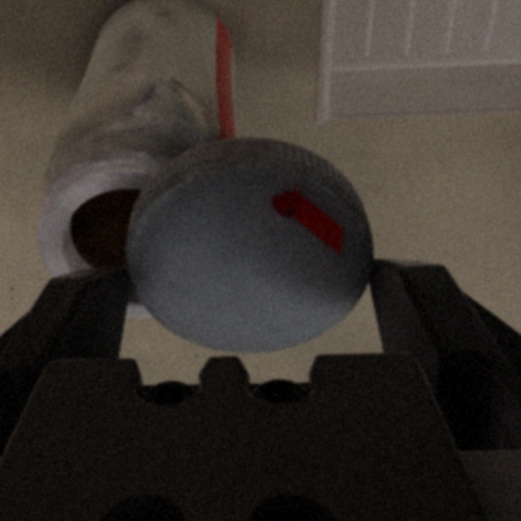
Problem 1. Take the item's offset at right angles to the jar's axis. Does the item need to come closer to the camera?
No.

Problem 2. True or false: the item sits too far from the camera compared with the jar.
False

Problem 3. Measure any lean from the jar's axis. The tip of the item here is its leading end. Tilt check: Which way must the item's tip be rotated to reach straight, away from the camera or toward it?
The tip must be rotated 3° toward the camera.

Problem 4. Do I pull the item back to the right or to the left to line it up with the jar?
left

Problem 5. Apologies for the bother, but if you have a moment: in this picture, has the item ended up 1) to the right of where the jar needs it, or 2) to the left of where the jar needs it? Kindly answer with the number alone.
1

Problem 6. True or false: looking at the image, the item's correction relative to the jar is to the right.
False
